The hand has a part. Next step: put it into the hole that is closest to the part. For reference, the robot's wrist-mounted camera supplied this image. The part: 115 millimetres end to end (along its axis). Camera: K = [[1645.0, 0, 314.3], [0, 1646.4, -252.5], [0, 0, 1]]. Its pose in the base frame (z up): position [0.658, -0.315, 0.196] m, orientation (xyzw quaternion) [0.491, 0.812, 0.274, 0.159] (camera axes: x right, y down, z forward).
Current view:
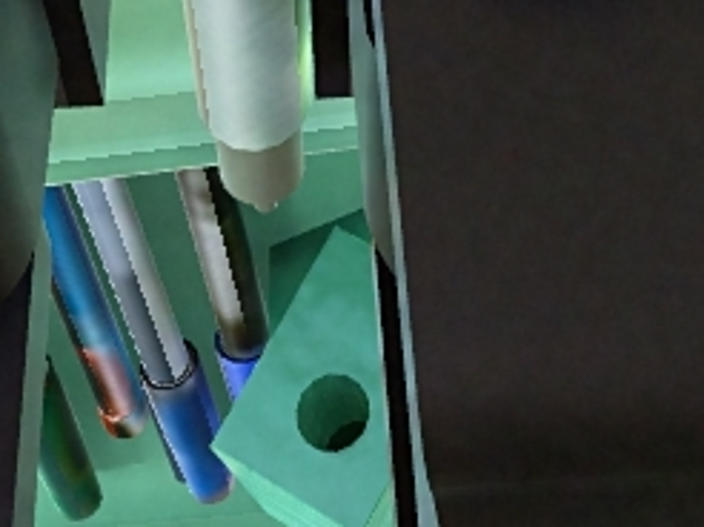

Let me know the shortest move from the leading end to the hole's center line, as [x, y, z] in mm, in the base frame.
[2.7, -4.9, -2.5]
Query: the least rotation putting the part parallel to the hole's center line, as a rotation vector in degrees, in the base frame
[-2, 7, 7]
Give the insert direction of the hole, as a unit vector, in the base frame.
[0.76, 0.57, -0.30]
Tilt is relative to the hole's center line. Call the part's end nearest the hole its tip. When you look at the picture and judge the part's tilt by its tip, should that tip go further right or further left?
The tip should go further right.
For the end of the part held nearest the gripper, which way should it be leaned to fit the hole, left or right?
left
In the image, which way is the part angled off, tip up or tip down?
Tip down
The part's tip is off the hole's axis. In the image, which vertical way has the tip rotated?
Down
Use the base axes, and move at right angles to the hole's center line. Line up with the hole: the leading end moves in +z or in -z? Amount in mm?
-z, 2.5 mm
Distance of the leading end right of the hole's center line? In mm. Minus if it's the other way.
5.7
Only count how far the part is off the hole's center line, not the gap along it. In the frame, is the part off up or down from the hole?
down
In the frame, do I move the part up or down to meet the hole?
up
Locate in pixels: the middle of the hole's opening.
[332, 412]
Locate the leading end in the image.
[265, 206]
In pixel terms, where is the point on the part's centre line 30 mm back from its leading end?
[248, 27]
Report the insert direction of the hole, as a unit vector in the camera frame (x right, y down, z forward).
[0.15, 0.57, 0.81]
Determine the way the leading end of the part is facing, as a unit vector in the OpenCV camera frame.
[0.02, 0.68, 0.73]
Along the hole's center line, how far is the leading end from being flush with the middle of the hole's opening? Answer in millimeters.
86.8 mm
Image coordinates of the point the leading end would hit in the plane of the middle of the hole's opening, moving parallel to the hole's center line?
[374, 428]
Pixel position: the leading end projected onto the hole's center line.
[206, 186]
